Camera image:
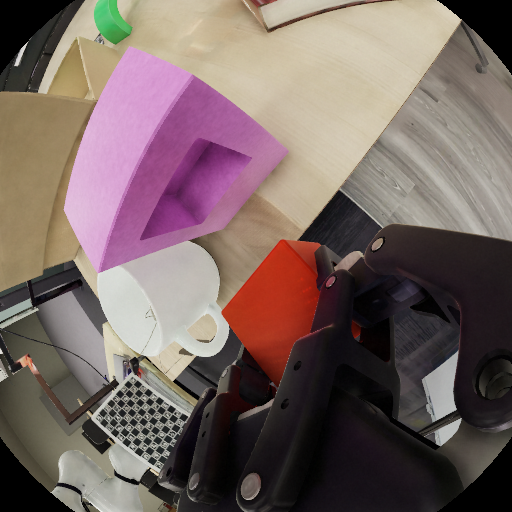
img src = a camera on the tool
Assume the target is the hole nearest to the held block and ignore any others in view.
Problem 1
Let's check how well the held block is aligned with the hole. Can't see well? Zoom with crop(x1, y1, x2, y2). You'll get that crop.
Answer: crop(20, 30, 320, 330)
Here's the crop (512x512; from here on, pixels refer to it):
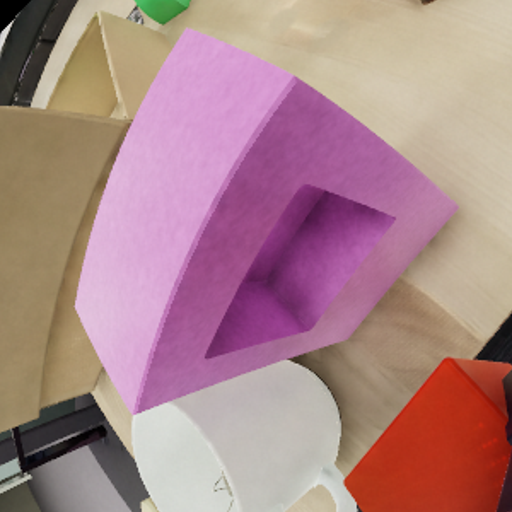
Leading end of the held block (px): [431, 416]
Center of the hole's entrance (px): [306, 278]
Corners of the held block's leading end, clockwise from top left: [443, 351], [508, 361], [424, 453], [338, 480]
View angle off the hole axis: 64°
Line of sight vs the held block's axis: 73°
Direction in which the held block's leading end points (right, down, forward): [-0.60, -0.70, 0.39]
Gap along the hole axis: 55.1 mm
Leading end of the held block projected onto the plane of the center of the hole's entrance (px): [319, 301]
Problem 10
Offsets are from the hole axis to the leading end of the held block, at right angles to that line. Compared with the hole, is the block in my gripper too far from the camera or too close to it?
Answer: It's too far from the camera.
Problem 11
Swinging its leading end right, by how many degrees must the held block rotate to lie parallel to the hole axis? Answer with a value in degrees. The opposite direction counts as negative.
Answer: -3
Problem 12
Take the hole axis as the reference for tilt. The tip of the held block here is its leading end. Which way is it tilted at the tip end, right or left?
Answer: right
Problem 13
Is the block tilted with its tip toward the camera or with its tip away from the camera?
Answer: It's tilted 20° with its tip away from the camera.
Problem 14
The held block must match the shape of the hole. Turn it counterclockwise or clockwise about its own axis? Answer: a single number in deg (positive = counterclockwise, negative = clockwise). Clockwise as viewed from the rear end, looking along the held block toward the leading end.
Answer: 1
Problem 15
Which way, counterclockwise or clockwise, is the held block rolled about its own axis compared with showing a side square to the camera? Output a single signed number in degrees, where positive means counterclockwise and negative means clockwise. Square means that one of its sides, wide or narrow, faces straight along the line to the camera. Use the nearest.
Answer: 25
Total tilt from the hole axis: 20°
